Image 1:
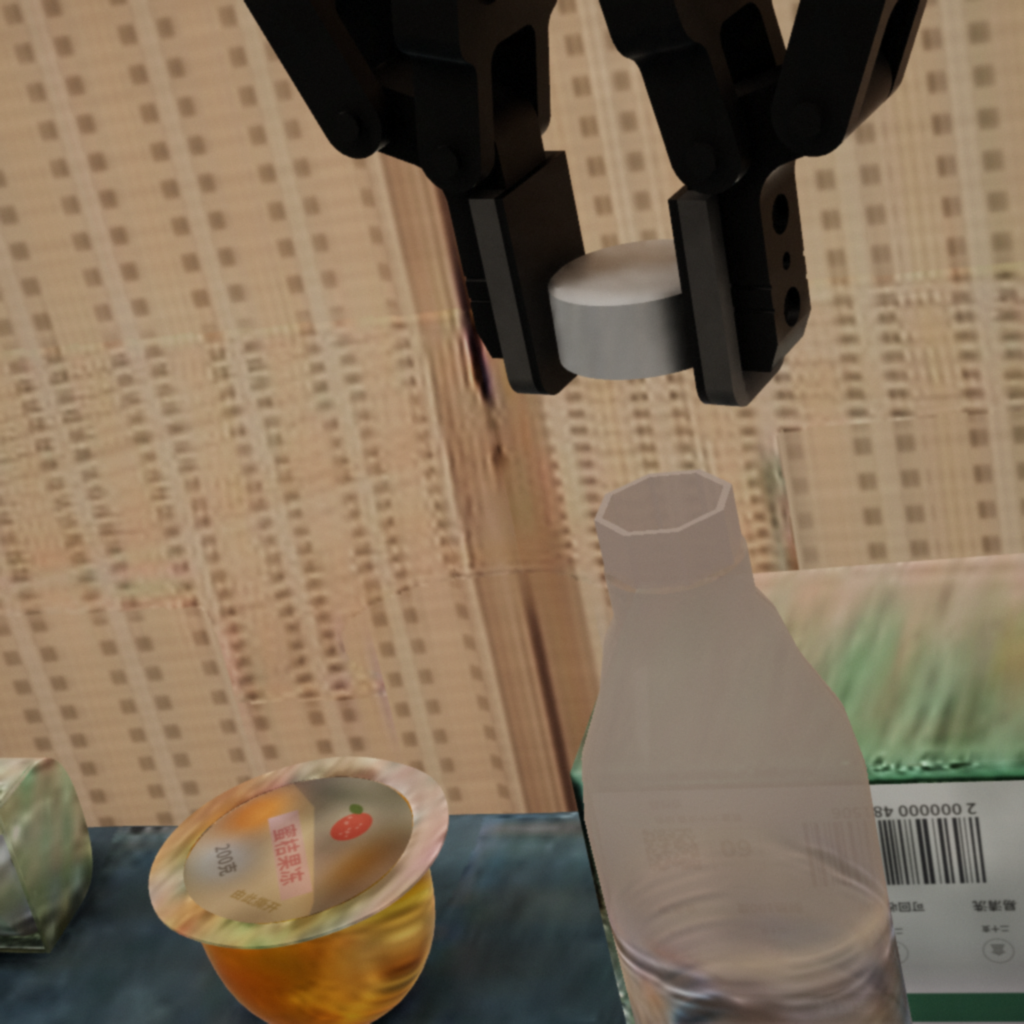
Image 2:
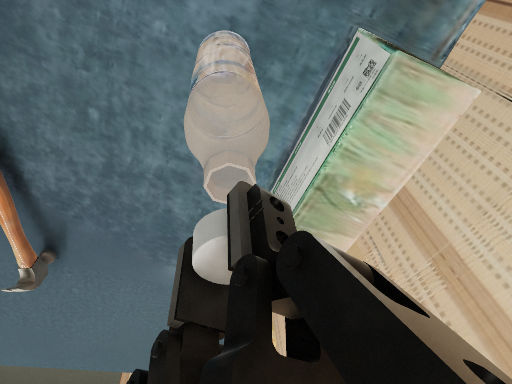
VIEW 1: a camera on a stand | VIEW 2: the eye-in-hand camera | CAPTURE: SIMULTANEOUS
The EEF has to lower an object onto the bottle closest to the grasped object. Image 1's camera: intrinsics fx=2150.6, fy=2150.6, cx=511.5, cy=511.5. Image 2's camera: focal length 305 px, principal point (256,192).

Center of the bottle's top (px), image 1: (662,501)
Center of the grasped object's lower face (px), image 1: (647,345)
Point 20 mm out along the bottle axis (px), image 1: (641,400)
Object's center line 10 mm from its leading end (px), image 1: (639,289)
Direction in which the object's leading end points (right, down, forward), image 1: [0.16, 0.90, 0.41]
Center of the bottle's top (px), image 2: (230,185)
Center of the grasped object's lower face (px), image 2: (231,234)
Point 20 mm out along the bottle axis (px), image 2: (231,213)
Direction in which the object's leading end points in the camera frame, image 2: [-0.12, -0.65, 0.75]
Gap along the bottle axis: 2.98 cm
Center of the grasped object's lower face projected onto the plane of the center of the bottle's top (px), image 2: (229,189)
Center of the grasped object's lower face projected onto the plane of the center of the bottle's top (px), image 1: (679,499)
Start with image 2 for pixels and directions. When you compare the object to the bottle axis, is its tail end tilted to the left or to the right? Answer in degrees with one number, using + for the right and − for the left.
1
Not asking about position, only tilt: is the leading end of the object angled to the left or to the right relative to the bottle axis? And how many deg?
Left, 1°
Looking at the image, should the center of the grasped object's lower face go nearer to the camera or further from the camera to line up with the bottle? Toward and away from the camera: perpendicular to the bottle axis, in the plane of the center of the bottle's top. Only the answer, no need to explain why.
Nearer
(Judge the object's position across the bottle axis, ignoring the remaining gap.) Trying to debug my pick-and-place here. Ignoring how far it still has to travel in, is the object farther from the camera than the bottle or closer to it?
Farther
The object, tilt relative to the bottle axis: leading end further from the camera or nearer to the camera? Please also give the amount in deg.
Nearer, 3°
